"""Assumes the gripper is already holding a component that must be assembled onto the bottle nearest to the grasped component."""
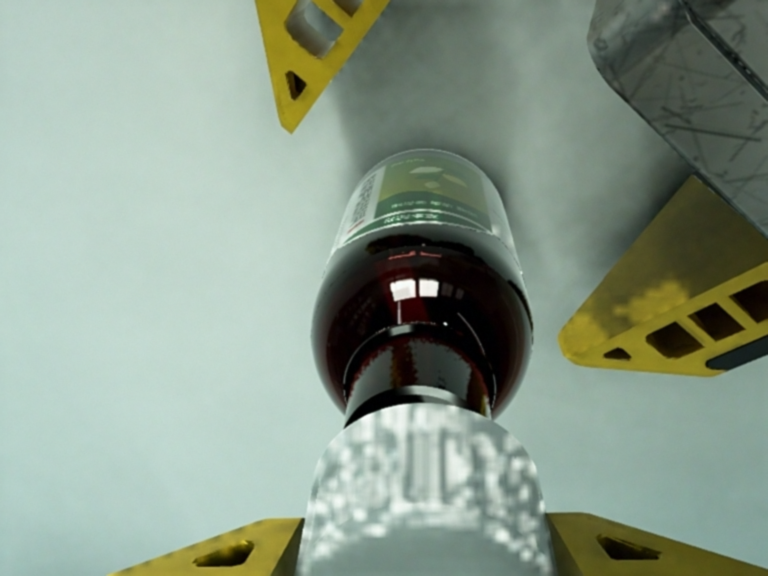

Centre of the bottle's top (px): (416, 451)
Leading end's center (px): (425, 498)
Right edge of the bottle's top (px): (495, 454)
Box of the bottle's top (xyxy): [339, 385, 494, 511]
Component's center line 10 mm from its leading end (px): (425, 555)
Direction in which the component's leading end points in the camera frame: [0.05, -0.41, 0.91]
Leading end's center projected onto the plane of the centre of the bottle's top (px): (427, 398)
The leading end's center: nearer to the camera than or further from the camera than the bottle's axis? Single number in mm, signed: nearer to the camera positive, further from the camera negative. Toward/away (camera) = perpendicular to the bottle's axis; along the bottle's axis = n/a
10.5
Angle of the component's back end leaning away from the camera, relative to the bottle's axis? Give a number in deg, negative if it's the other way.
-0.3
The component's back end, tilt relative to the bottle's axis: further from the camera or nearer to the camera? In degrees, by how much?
Nearer, 0.3 deg
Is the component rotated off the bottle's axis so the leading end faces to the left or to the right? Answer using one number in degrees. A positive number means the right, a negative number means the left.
-0.6
